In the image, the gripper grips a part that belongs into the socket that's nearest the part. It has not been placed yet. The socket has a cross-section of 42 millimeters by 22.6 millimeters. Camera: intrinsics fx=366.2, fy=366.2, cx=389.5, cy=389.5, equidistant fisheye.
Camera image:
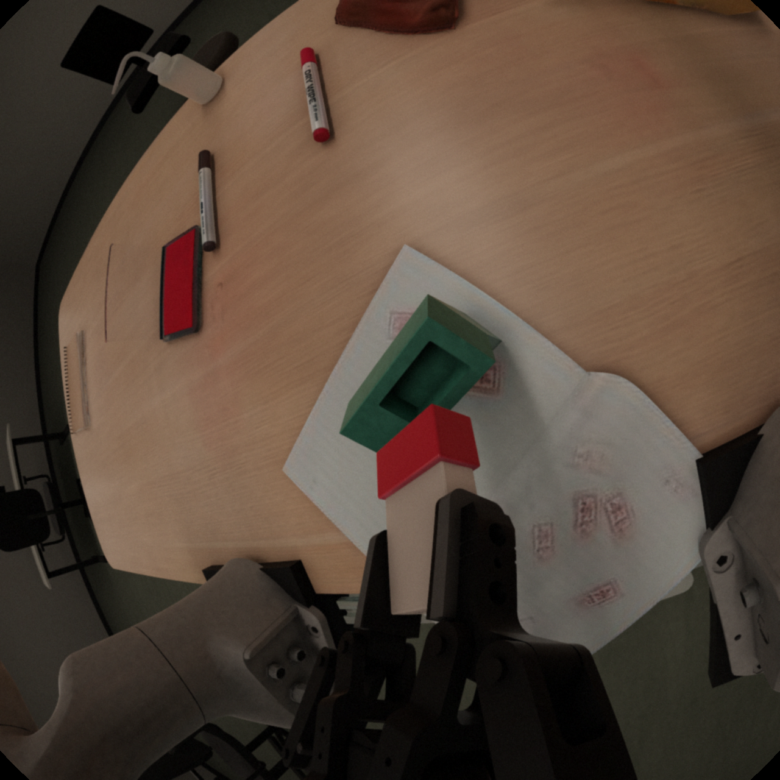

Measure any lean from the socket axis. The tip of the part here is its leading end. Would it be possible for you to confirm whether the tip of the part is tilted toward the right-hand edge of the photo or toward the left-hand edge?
It is tilted toward the left-hand edge.
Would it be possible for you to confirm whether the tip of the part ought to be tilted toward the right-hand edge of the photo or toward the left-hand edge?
It ought to be tilted toward the right-hand edge.
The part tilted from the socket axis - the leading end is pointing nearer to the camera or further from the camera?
nearer
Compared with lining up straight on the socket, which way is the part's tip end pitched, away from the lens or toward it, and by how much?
Toward the lens, 16°
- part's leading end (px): [420, 435]
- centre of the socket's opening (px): [423, 387]
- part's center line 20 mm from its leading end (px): [426, 482]
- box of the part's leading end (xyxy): [375, 402, 471, 461]
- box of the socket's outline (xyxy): [378, 340, 471, 426]
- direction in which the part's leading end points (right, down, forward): [-0.05, -0.77, 0.63]
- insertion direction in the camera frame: [0.09, -0.57, 0.82]
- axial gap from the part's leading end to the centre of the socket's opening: 32.4 mm
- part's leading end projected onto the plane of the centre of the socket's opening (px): [422, 387]
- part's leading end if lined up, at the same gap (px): [421, 434]
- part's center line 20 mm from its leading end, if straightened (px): [419, 474]
